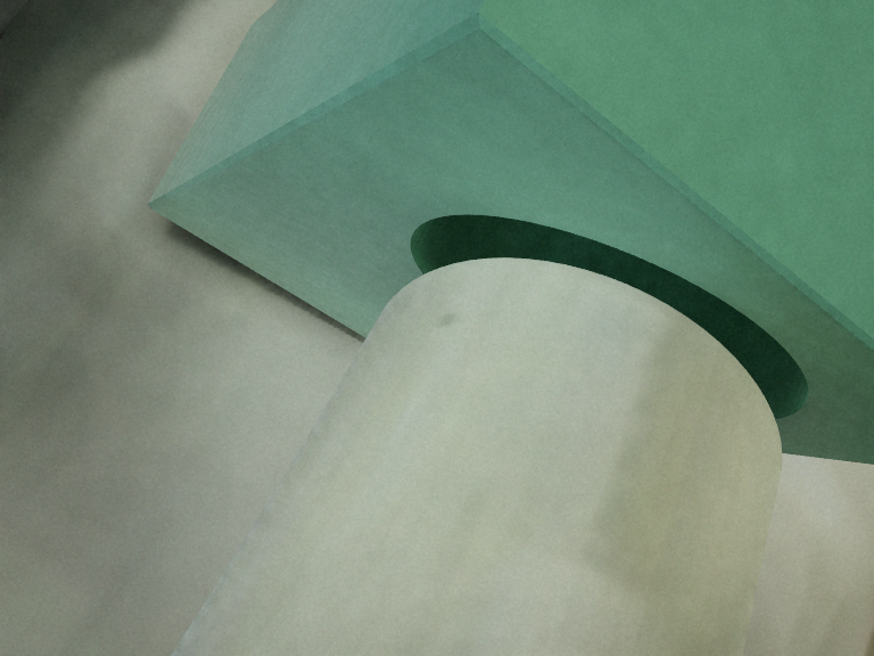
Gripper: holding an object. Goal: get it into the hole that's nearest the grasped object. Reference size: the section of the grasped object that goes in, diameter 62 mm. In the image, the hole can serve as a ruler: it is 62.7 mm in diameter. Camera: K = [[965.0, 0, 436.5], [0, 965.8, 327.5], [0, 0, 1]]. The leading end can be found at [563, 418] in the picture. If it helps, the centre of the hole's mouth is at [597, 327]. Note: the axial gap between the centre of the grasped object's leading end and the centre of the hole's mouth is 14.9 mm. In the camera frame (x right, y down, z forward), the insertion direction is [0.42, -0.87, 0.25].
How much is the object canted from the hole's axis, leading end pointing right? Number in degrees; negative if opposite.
-1
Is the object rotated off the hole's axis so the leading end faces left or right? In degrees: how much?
left, 1°
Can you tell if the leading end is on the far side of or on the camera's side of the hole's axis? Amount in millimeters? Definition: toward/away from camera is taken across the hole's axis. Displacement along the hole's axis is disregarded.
0.0 mm
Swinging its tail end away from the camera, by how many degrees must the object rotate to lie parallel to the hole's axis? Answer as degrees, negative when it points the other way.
+24
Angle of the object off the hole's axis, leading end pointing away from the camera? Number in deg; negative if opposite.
+24
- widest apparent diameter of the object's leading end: 430 px
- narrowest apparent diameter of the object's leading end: 257 px
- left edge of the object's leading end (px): [374, 337]
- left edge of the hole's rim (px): [410, 249]
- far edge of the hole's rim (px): [576, 377]
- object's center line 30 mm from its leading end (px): [492, 591]
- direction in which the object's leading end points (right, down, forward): [0.39, -0.68, 0.62]
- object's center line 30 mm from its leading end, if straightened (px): [480, 610]
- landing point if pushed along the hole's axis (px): [601, 329]
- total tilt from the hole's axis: 24°
